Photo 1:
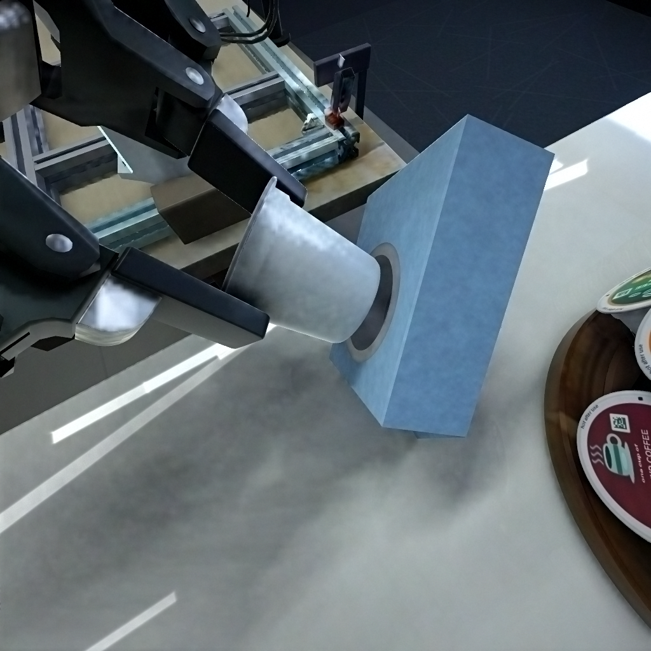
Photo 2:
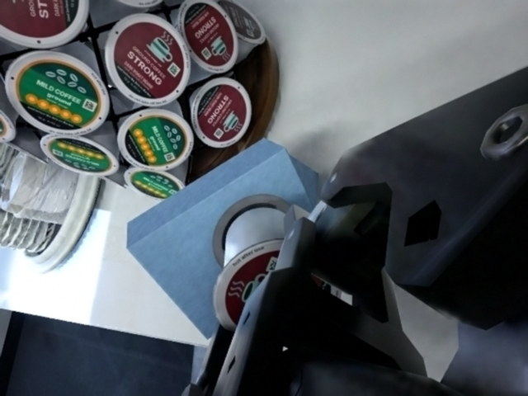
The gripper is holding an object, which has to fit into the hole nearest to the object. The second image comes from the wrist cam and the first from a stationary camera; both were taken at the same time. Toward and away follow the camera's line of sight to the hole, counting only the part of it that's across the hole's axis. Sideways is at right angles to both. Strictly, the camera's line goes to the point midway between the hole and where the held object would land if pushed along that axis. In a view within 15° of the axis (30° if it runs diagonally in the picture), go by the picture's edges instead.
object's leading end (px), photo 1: [353, 301]
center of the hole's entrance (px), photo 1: [367, 302]
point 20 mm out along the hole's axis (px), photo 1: [321, 291]
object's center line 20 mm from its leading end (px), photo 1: [308, 279]
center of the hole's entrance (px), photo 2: [258, 238]
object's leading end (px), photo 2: [261, 238]
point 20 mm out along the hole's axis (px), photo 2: [272, 256]
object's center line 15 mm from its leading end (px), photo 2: [266, 255]
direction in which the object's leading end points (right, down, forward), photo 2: [-0.15, -0.38, 0.91]
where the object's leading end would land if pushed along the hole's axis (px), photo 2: [256, 233]
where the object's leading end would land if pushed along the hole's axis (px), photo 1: [370, 305]
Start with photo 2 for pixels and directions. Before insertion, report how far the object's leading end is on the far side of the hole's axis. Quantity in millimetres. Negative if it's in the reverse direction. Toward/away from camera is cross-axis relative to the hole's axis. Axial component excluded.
-3
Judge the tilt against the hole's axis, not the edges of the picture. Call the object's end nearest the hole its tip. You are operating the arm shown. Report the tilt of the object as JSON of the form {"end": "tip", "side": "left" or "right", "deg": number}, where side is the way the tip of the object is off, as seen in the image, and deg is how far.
{"end": "tip", "side": "right", "deg": 11}
